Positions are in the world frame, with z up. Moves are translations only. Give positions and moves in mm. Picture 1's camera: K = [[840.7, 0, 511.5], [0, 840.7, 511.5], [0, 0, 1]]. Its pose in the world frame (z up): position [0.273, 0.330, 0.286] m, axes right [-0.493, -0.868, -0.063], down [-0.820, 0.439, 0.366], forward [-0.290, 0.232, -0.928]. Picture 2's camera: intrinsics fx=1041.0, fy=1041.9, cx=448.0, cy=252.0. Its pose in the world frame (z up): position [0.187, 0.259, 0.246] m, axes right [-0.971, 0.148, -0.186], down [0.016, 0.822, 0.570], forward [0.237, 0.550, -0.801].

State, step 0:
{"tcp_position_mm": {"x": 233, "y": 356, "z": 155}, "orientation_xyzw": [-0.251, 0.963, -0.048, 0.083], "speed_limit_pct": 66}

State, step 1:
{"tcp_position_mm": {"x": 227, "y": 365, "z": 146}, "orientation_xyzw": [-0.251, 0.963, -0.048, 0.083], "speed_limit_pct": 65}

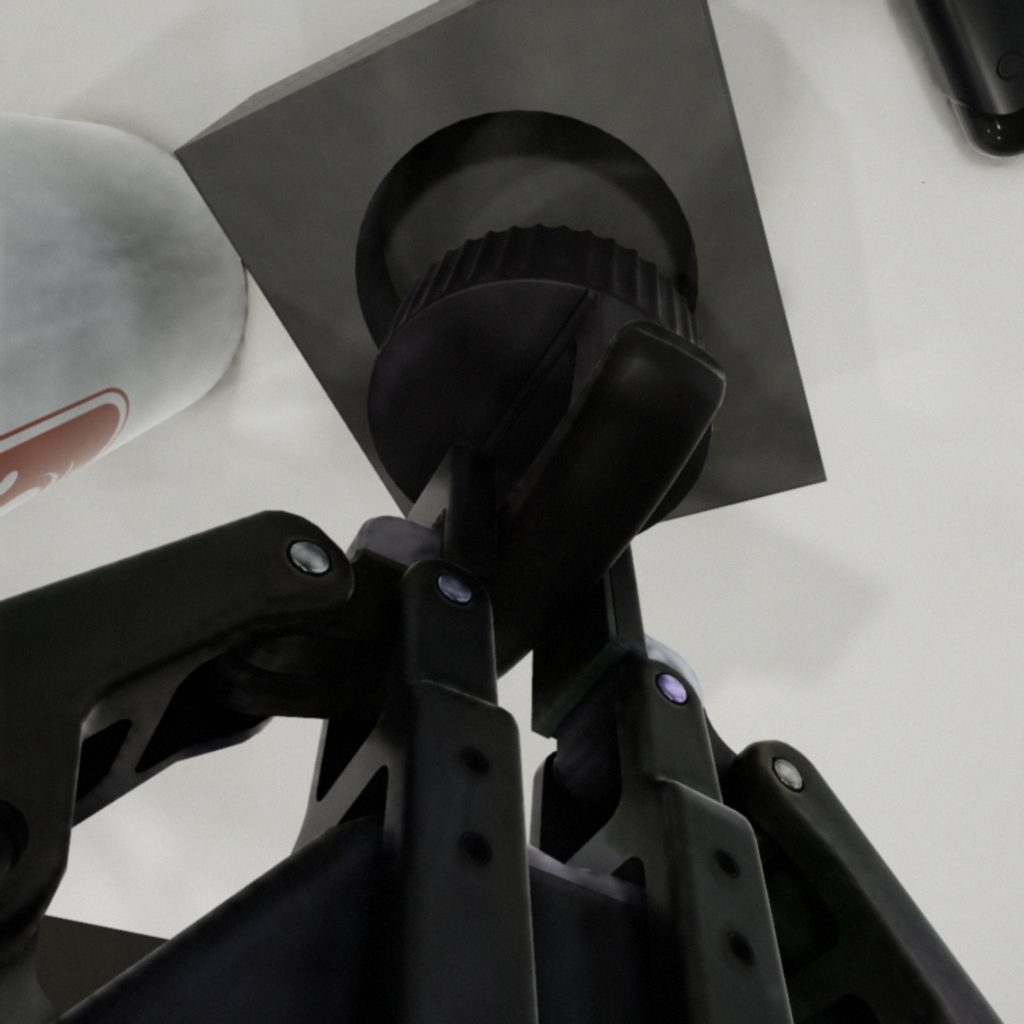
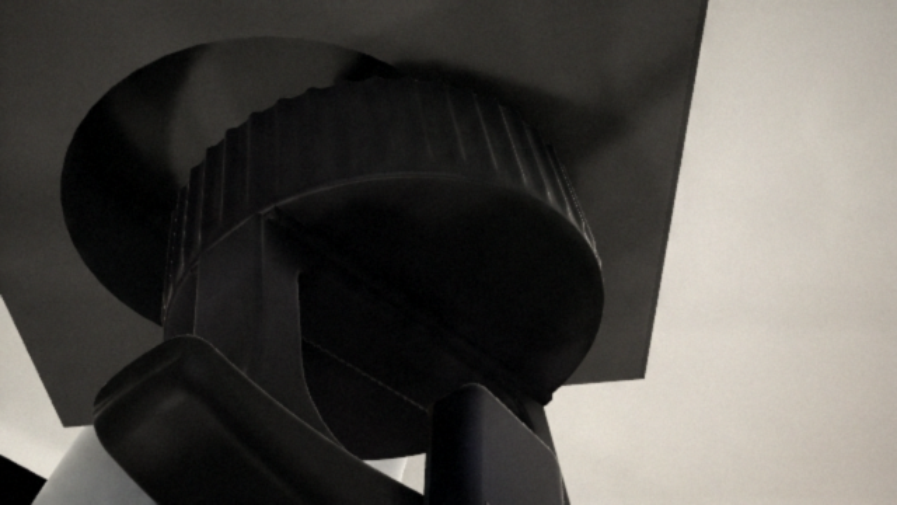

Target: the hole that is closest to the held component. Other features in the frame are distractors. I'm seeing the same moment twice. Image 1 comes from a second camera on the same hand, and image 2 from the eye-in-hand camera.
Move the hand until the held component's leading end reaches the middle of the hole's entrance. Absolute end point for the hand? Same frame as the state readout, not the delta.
{"x": 244, "y": 361, "z": 145}
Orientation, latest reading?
[-0.251, 0.963, -0.048, 0.083]
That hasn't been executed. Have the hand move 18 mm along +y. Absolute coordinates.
{"x": 227, "y": 383, "z": 146}
